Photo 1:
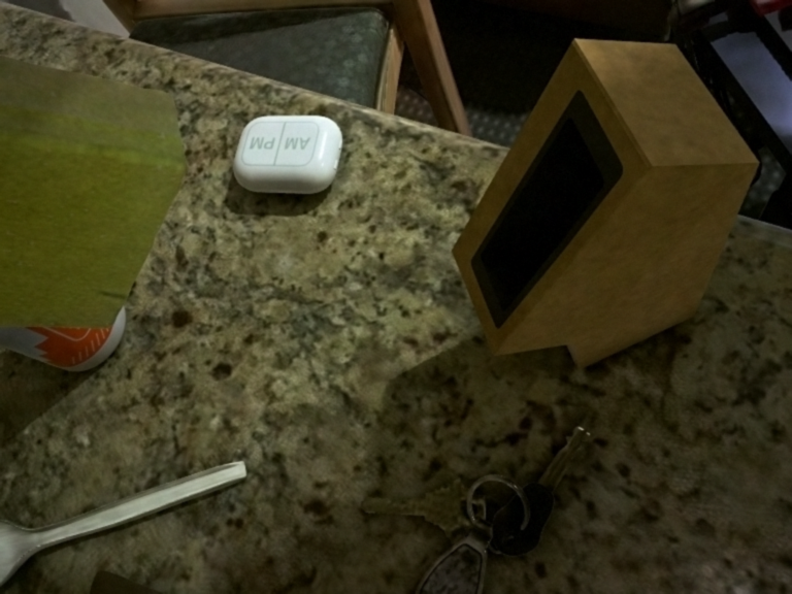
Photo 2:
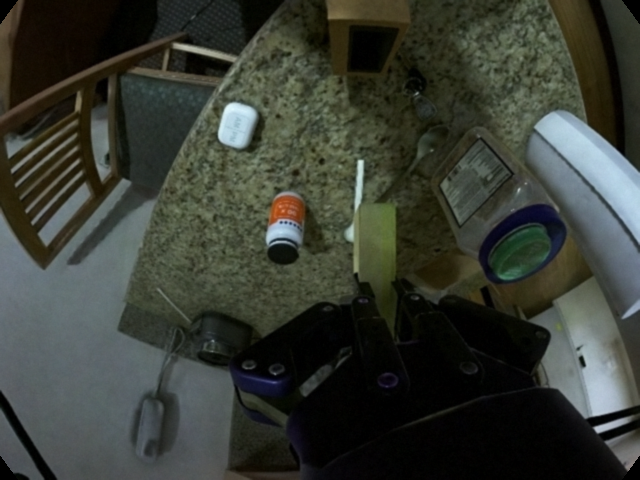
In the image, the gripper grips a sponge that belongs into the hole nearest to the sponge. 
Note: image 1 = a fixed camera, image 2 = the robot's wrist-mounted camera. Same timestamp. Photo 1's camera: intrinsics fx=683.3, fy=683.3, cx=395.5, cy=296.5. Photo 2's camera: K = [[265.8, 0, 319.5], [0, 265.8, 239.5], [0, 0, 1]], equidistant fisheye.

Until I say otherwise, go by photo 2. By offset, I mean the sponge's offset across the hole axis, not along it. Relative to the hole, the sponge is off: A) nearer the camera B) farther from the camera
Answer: A
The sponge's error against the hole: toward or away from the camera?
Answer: Toward
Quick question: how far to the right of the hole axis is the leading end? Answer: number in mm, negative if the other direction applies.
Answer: 0
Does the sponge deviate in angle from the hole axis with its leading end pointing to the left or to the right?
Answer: Left
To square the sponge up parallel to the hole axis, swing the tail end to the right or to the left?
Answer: Left
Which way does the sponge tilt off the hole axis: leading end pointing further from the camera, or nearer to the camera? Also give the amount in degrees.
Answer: 16 degrees further
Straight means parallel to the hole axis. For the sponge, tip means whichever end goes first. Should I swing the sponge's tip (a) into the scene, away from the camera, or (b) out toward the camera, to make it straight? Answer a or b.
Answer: b
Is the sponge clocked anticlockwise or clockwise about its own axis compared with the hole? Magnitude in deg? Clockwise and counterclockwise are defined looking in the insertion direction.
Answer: 0 degrees
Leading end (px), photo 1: [143, 224]
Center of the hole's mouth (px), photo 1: [533, 225]
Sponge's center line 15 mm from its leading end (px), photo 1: [78, 218]
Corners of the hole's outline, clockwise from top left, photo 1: [569, 115], [607, 182], [503, 314], [479, 256]
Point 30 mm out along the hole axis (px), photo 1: [451, 230]
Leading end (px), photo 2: [371, 209]
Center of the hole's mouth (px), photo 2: [368, 53]
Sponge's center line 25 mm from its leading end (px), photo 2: [371, 245]
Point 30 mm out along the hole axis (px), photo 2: [370, 88]
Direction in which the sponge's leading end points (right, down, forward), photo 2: [-0.01, -1.00, 0.02]
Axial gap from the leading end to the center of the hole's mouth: 119 mm
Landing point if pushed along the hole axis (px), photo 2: [367, 48]
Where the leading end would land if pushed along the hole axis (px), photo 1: [544, 202]
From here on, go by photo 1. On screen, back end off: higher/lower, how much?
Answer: Higher, 9°
